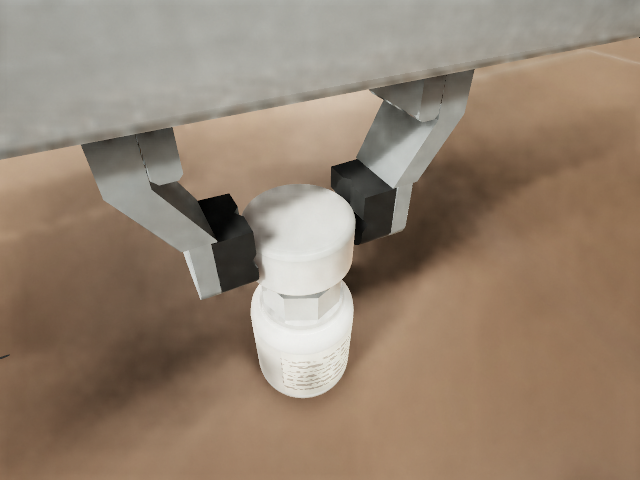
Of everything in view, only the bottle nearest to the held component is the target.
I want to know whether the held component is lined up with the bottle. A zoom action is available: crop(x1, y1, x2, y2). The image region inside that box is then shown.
crop(210, 200, 390, 380)
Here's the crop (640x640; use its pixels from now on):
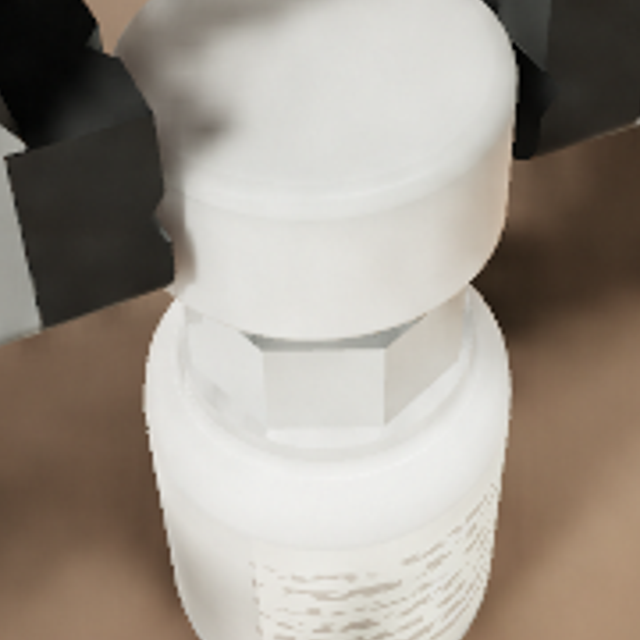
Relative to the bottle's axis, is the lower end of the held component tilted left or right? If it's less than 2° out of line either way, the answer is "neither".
neither
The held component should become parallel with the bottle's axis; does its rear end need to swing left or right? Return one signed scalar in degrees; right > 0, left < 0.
0.2
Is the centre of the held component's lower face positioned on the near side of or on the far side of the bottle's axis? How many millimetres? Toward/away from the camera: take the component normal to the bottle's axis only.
0.5 mm to the near side
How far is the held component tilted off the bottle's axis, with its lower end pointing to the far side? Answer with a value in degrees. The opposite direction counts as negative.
-2.1
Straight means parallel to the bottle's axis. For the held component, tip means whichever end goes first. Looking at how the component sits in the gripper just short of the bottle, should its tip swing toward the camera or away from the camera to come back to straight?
Its tip should swing 2.1° away from the camera.
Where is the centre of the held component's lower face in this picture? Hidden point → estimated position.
(317, 195)
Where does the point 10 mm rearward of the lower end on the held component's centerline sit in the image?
(314, 100)
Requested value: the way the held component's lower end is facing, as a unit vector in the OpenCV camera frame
[-0.01, 0.73, 0.69]
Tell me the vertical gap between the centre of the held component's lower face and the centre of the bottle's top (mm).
5.6
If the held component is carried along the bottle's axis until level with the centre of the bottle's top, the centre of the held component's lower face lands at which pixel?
(319, 241)
